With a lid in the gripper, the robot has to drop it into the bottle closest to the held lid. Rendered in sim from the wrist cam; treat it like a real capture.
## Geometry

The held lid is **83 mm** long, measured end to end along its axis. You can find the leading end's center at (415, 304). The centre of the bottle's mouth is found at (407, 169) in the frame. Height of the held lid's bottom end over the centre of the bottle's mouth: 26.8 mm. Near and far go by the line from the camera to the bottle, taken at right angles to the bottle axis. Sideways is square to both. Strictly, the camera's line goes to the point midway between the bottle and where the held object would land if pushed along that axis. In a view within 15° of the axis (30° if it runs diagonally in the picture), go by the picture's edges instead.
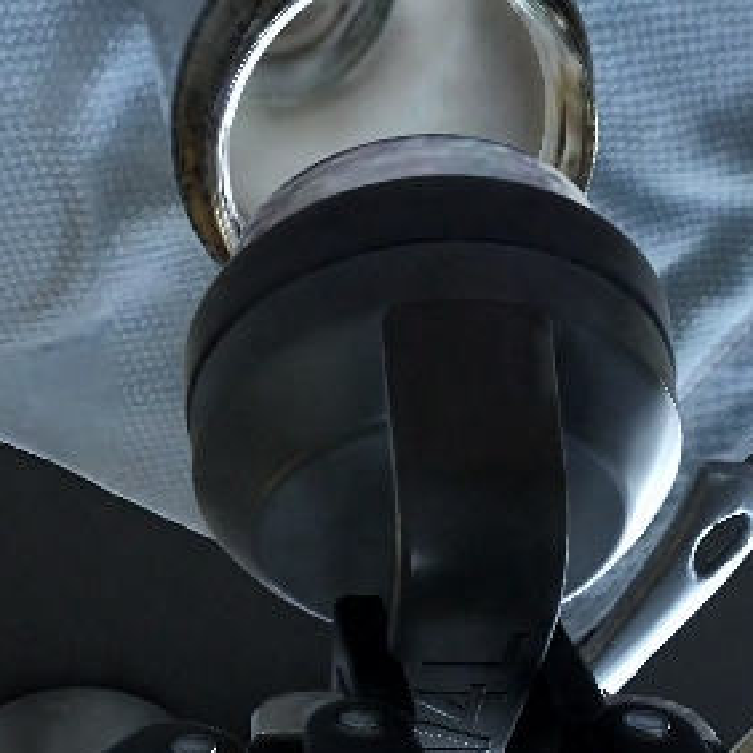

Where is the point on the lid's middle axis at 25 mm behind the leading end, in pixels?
(425, 407)
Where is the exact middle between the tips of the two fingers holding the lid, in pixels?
(435, 655)
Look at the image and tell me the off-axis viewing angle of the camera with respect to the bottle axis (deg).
23.4 deg
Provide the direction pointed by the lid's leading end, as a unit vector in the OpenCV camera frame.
[0.00, -0.82, 0.58]
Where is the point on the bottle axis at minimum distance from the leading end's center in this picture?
(443, 222)
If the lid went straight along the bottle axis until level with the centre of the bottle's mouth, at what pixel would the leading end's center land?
(383, 245)
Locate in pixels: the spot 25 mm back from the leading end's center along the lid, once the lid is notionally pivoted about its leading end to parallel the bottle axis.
(452, 371)
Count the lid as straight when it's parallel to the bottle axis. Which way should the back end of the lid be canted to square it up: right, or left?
It should be canted right.
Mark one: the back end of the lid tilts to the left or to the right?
left
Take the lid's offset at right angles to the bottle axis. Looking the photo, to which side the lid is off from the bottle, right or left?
Left
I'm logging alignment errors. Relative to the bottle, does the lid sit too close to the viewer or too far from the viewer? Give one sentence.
It sits too far from the viewer.
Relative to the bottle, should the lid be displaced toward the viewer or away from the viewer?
Toward the viewer
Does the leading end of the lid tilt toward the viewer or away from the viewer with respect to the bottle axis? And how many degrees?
toward, 9.4 deg
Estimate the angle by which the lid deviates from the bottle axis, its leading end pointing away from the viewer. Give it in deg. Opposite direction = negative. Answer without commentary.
-9.4
